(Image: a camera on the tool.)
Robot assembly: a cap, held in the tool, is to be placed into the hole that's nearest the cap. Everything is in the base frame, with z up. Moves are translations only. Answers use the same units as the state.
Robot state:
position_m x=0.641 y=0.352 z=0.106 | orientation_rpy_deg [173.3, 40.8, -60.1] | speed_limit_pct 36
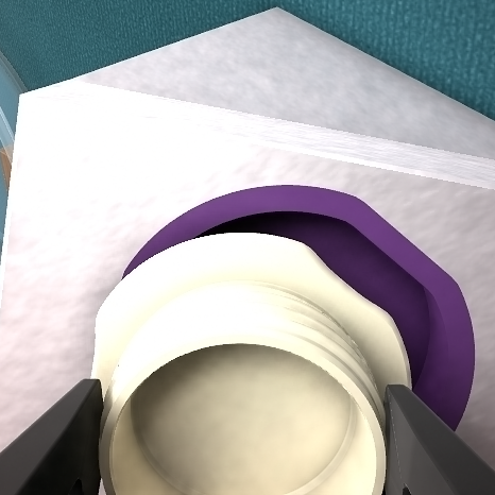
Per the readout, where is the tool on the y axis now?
0.352
